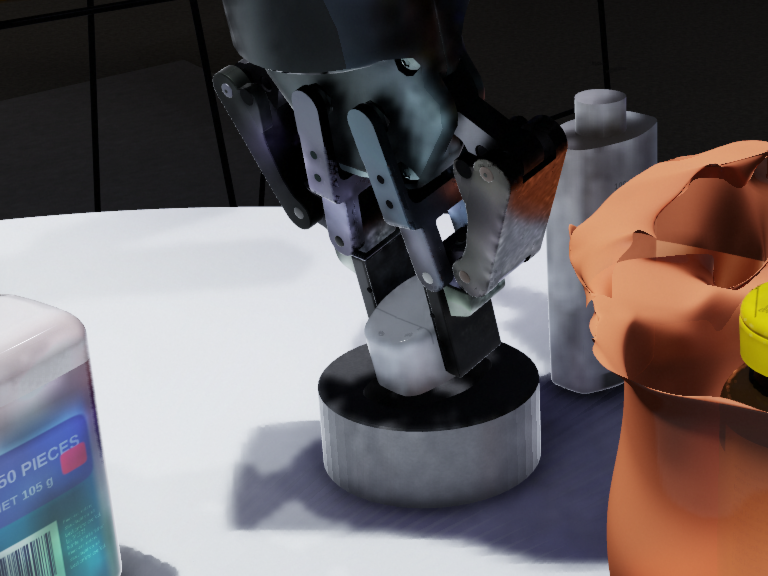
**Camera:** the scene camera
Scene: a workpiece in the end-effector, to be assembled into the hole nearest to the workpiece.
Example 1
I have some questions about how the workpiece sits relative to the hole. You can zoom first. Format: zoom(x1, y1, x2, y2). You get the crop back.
zoom(280, 230, 570, 520)
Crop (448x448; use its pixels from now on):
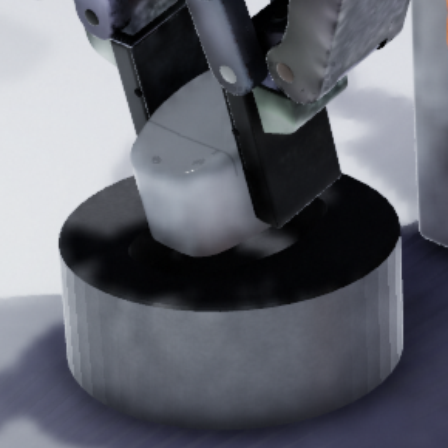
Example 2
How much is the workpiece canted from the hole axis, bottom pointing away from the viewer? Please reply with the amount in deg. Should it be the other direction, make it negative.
+13.1
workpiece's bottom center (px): [242, 188]
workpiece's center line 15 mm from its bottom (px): [228, 136]
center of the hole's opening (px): [228, 228]
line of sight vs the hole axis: 63.7 degrees
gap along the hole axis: 9 mm
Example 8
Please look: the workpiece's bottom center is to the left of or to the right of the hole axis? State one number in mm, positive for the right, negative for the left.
+3
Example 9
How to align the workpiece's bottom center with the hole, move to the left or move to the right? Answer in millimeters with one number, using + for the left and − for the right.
+3
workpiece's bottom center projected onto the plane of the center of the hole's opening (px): [244, 226]
